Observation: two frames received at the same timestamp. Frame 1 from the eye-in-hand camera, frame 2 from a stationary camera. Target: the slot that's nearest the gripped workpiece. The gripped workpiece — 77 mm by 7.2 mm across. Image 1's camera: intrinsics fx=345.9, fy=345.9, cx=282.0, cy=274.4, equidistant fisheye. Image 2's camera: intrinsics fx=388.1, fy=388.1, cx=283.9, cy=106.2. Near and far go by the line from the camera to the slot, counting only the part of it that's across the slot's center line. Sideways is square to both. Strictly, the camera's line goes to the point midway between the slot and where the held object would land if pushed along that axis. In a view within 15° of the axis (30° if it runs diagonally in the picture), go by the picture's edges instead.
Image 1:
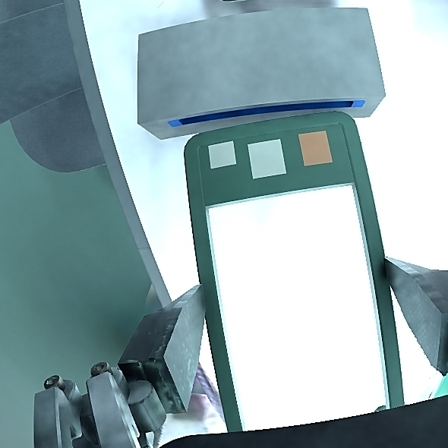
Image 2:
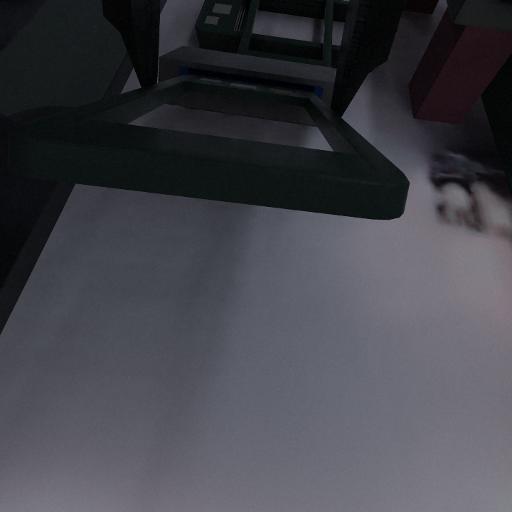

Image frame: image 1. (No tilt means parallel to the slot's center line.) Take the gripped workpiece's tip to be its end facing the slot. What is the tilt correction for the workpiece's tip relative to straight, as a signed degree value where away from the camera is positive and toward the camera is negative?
-9.1°
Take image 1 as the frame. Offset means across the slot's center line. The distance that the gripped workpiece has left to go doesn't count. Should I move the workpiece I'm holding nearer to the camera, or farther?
I should move it nearer.
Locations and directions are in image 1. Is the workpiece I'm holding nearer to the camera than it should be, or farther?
It's farther than it should be.
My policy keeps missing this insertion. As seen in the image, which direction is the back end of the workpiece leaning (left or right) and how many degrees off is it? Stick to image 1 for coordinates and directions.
Right, 3.6 degrees
